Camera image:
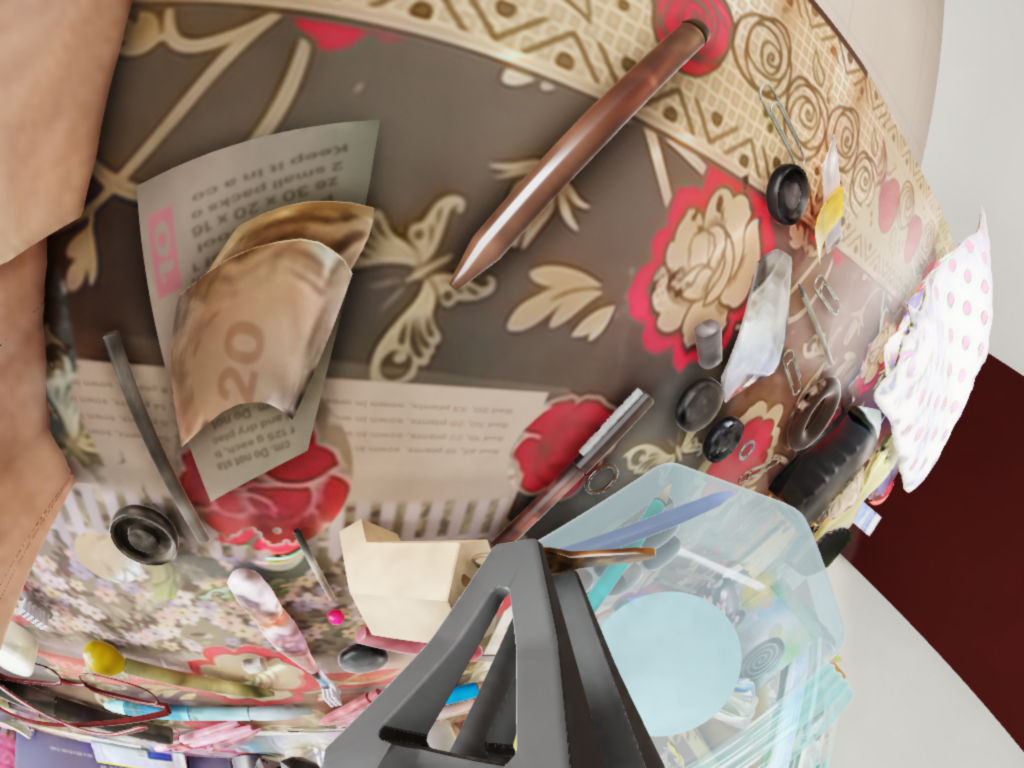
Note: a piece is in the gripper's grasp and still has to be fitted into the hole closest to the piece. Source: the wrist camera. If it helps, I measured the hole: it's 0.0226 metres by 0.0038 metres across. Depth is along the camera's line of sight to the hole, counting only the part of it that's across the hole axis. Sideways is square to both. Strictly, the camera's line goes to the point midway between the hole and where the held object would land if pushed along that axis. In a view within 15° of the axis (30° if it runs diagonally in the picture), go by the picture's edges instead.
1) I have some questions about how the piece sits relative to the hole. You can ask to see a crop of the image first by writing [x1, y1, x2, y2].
[380, 398, 750, 768]
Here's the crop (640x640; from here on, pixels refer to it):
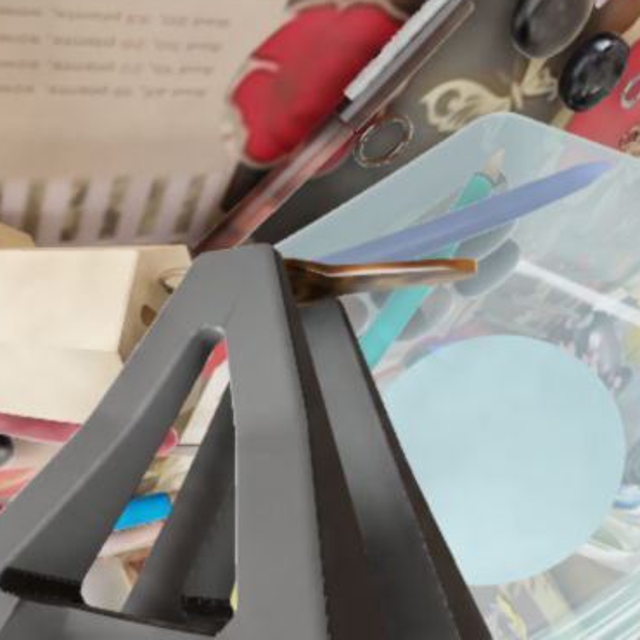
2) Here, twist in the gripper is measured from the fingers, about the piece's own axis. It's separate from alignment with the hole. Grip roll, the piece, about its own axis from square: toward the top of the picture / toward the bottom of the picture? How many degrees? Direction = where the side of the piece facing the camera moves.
1° down
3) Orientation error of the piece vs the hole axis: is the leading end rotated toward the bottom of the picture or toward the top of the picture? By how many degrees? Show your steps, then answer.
Leading end at [162, 287]
50 mm back along its center line: [444, 271]
If it were straight, that would be at [444, 272]
The difference has a component of 1.0 px toward the top of the picture
At about 6.16 px/mm, that's 1.0 / 6.16 = 0.2 mm
Its rear end leans asin(0.2 / 50) = 0° that way
So: 0°
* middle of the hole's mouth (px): [169, 334]
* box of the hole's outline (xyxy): [140, 305, 195, 359]
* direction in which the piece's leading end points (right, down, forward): [-0.92, 0.18, 0.35]
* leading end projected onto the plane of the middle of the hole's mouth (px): [161, 287]
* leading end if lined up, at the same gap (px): [170, 334]
